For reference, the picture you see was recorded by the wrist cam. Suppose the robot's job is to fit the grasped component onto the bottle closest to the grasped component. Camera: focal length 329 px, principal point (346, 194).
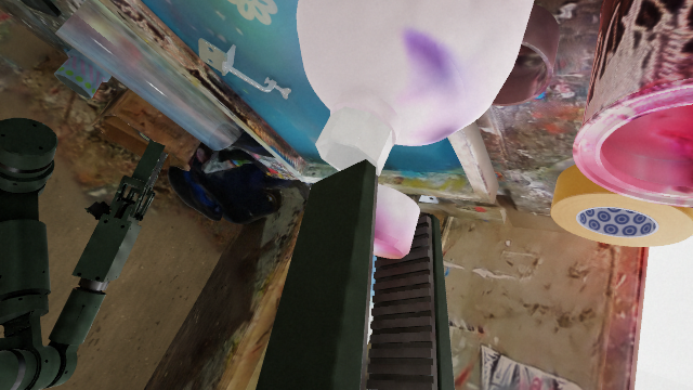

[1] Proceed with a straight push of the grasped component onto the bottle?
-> Not yet. Tilt the grasped component's rear end 5° to the left, pivoting on its leading end. Shift the grasped component 15.8 mm to the left and 10.0 mm nearer to the camera. Then slide it straight on.
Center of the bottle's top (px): (347, 160)
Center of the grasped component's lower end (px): (381, 201)
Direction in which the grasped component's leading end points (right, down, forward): [0.32, -0.88, 0.34]
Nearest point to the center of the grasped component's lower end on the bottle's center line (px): (341, 171)
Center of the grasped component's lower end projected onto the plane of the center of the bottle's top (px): (385, 190)
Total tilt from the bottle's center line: 5°
